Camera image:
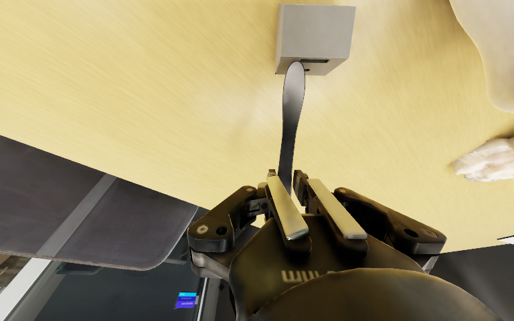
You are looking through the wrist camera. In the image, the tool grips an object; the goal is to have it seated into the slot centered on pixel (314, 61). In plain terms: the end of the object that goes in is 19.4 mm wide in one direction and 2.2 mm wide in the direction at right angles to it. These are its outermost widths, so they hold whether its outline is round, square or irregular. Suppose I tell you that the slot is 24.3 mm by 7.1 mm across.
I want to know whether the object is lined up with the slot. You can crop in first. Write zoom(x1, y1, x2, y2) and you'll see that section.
zoom(250, 40, 360, 150)
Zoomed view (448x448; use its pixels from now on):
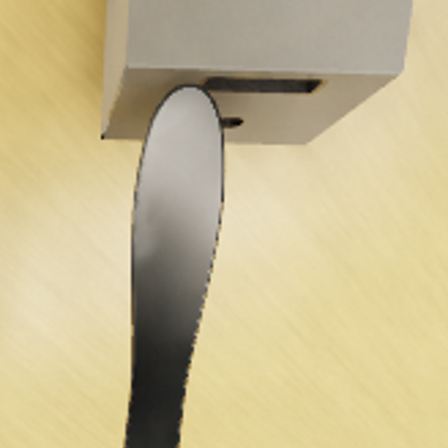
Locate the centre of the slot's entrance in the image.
x=260, y=85
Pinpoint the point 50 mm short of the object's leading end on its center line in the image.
x=163, y=329
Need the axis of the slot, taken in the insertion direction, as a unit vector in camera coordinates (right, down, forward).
[0.03, -0.98, -0.22]
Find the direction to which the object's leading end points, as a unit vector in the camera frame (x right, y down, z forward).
[0.04, -0.94, -0.33]
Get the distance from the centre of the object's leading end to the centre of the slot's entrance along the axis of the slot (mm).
1.3 mm
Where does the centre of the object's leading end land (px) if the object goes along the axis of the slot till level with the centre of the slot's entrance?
x=190, y=77
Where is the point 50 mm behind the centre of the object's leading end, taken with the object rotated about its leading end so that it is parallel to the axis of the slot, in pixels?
x=171, y=330
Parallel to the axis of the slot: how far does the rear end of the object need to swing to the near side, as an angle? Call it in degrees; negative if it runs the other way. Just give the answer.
7
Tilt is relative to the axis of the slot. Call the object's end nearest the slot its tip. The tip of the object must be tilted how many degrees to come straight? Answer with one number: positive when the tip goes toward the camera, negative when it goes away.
-7°
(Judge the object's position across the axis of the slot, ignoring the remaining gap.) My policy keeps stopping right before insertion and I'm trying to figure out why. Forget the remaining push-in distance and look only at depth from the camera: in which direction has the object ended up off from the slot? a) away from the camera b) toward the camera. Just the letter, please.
b
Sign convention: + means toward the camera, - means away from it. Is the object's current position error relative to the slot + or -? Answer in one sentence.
The error is +.
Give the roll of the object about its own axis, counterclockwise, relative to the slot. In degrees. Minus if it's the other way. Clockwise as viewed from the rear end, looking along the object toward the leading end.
-1
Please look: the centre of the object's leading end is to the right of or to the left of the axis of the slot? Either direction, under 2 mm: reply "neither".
left
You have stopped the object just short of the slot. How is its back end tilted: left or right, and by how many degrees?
Left, 2°
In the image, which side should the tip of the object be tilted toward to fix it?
Left
